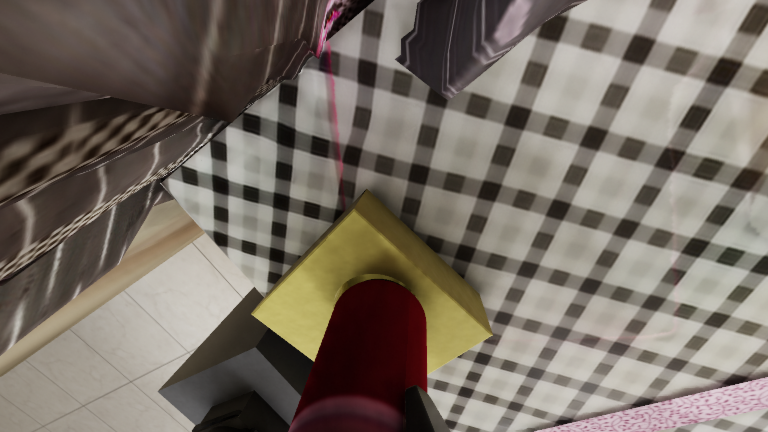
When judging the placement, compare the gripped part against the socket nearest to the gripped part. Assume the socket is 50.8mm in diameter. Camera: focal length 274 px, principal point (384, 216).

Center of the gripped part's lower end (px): (380, 314)
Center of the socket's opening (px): (376, 311)
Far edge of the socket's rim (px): (370, 344)
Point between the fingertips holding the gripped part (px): (356, 414)
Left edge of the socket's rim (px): (333, 302)
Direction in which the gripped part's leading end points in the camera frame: [0.09, -0.22, 0.97]
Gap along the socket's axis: 4 mm
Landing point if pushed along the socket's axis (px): (381, 309)

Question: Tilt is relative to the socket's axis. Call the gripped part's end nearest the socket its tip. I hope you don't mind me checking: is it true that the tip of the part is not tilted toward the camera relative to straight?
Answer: Yes

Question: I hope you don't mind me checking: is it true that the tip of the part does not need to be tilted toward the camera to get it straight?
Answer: No

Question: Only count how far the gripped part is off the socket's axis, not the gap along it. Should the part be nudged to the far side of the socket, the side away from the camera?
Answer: Yes
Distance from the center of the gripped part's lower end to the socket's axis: 3 mm
